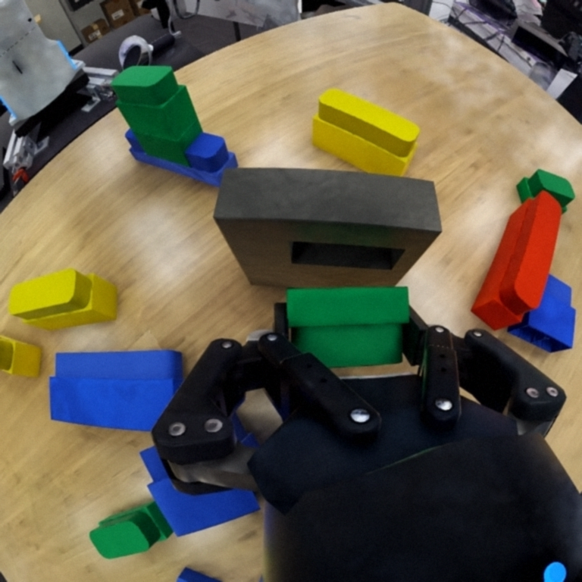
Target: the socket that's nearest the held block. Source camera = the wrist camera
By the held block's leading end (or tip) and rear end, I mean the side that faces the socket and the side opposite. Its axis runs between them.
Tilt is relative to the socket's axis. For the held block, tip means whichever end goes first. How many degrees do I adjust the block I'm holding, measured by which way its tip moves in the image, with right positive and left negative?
4°
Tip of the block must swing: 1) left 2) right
2
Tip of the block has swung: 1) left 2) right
1
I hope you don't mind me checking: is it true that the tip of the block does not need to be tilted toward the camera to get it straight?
Yes
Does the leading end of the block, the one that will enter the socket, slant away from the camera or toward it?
toward
